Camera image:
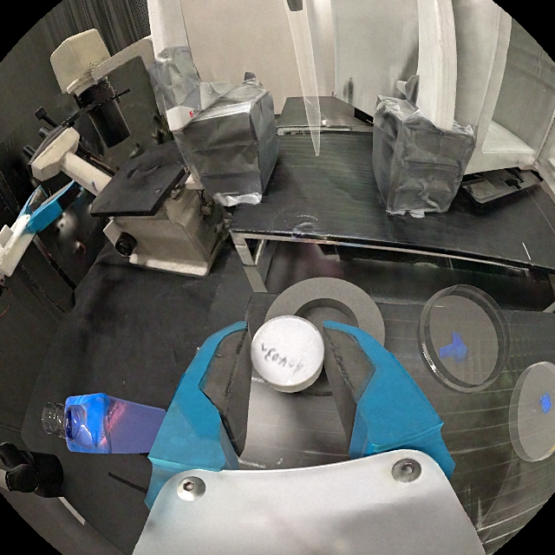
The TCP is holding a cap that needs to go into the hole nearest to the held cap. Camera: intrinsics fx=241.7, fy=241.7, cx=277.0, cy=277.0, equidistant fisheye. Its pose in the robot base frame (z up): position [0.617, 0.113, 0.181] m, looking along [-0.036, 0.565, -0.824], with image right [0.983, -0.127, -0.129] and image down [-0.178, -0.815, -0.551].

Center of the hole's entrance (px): (324, 329)
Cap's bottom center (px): (289, 359)
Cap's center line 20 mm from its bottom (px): (287, 351)
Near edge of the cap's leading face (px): (290, 392)
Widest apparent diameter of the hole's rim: 69 px
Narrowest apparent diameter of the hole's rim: 65 px
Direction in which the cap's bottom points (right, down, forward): [0.11, 0.53, 0.84]
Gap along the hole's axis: 4.7 mm
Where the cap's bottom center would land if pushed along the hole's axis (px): (290, 361)
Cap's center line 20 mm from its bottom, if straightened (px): (286, 350)
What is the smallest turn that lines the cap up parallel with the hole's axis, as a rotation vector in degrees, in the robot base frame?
[-2, -1, 0]
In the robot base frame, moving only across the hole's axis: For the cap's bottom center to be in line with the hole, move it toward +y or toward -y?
+y
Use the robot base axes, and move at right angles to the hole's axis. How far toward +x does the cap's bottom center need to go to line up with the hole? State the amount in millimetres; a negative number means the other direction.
25.2
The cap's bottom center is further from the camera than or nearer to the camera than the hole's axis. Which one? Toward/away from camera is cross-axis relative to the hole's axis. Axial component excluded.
Nearer
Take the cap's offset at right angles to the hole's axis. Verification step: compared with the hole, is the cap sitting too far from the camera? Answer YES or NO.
NO
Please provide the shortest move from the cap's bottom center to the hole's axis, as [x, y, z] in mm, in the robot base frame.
[25.2, 17.1, 0.0]
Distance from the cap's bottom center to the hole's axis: 30.5 mm
